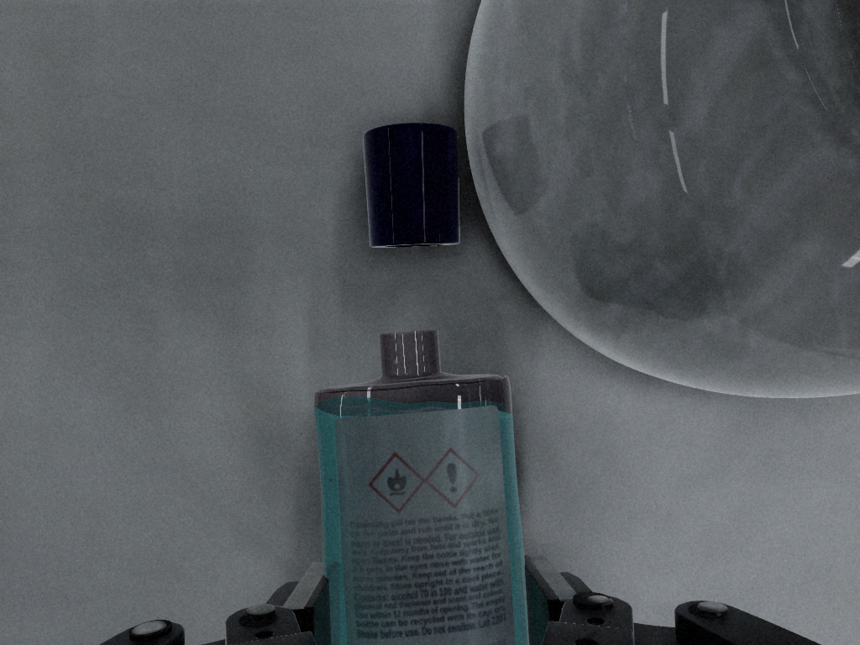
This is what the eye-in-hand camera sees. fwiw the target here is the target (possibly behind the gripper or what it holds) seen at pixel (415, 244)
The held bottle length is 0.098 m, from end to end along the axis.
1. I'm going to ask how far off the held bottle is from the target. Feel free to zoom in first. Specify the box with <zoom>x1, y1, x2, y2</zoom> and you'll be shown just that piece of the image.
<zoom>160, 130, 600, 570</zoom>
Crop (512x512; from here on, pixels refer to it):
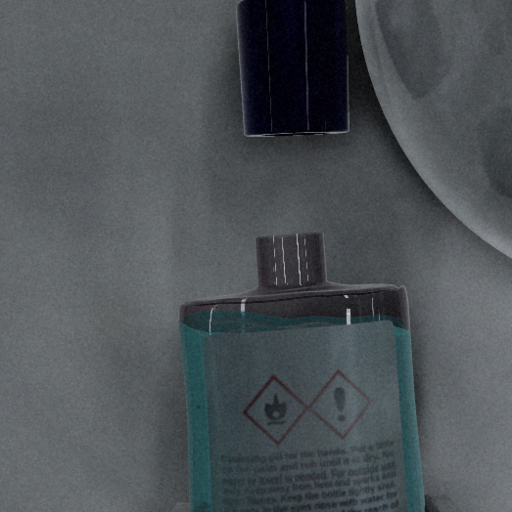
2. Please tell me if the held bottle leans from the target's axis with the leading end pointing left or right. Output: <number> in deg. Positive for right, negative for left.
-1
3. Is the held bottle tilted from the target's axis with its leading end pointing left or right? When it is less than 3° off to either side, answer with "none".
none
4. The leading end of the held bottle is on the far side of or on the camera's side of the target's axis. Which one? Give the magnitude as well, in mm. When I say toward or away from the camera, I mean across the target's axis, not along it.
Can't tell exactly from this view: somewhere between 4.0 mm to the camera's side and 17.0 mm to the far side. I'd look again from closer, or from another side.
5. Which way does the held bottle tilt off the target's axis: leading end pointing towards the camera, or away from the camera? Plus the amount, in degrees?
away, 8°
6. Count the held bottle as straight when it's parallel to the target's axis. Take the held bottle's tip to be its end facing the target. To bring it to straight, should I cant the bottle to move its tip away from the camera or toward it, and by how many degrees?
Tip toward the camera, 8°
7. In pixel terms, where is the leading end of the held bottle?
[289, 235]
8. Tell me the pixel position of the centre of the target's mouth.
[296, 133]
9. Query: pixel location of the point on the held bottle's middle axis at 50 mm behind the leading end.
[306, 468]
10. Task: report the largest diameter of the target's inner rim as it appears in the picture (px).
72 px
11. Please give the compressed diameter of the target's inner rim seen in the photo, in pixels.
3 px
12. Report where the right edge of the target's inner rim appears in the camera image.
[333, 131]
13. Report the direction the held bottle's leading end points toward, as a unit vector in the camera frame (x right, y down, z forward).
[-0.07, -1.00, 0.05]
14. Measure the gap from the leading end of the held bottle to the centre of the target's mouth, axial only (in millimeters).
21.9 mm
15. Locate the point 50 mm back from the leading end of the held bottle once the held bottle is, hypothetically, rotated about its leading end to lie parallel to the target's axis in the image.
[302, 455]
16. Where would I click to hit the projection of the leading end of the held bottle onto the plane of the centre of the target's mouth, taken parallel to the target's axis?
[283, 134]
